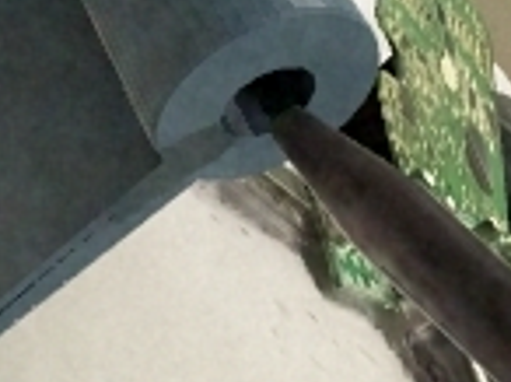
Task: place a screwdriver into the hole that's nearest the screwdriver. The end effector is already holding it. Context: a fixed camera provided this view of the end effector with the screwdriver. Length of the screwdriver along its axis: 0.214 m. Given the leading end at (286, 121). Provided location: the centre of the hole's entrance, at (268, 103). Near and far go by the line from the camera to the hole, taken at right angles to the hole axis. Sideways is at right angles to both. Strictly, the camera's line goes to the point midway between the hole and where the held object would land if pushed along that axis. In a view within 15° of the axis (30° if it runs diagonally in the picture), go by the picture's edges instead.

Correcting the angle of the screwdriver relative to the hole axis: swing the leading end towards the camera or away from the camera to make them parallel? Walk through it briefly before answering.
If it were straight, the screwdriver would be seen about 58° from end-on
It's seen about 51° from end-on
Its rear end leans 58 - 51 = 7° towards the camera, so its leading end points away from the camera
Answer: Towards
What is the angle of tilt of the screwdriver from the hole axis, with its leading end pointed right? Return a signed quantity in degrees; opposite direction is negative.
-11
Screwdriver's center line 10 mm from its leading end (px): (363, 198)
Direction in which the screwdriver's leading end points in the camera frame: [-0.39, -0.57, 0.72]
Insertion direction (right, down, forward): [-0.30, -0.74, 0.60]
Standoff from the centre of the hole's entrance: 2.3 mm
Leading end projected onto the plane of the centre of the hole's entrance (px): (274, 100)
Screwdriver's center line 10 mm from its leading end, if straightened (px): (345, 220)
